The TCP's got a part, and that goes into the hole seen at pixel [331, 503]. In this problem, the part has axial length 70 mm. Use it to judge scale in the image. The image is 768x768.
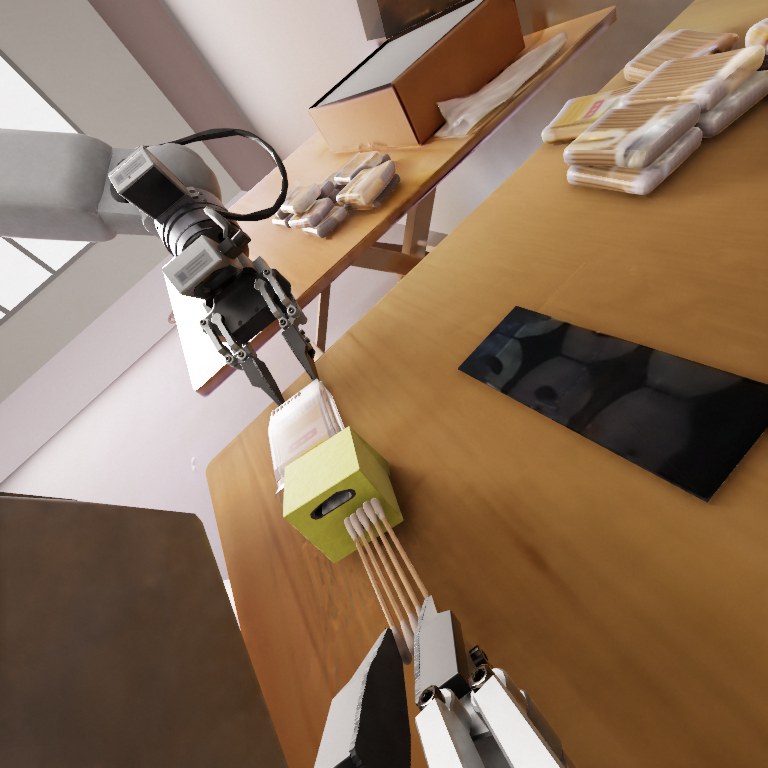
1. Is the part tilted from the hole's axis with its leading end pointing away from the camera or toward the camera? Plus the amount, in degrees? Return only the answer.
toward, 6°
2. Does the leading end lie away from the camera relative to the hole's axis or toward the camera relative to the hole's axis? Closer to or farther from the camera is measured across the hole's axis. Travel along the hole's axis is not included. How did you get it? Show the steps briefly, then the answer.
Leading end at (358, 507), hole at (331, 503)
Gap along the axis ≈ 3.0 mm
Pushed straight in, it lands at (357, 503)
Its miss has a component of 6.1 px away from the camera
Scale that way ≈ 1.54 px/mm
Offset = 6.1 / 1.54 = 4.0 mm
So: away
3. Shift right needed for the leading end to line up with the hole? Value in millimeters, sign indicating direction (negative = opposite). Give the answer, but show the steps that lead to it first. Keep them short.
Leading end at (358, 507), hole at (331, 503)
Gap along the axis ≈ 3.0 mm
Pushed straight in, it lands at (357, 503)
Its miss has a component of 25.6 px right
Scale that way ≈ 2.04 px/mm
Offset = 25.6 / 2.04 = 12.5 mm
So: -12.5
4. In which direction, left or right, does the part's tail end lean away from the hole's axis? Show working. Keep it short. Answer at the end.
Leading end at (358, 507)
50 mm back along its center line: (403, 599)
If it were straight, that would be at (378, 600)
The difference has a component of 25.5 px right
At about 2.6 px/mm, that's 25.5 / 2.6 = 9.8 mm
Its tail end leans asin(9.8 / 50) = 11° that way, so its leading end points left
So: right
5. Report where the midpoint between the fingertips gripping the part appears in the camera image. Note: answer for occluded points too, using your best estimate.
(411, 618)
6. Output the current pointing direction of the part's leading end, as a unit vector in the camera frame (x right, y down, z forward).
[-0.40, -0.47, 0.79]
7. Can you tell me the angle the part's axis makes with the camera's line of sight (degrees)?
51°
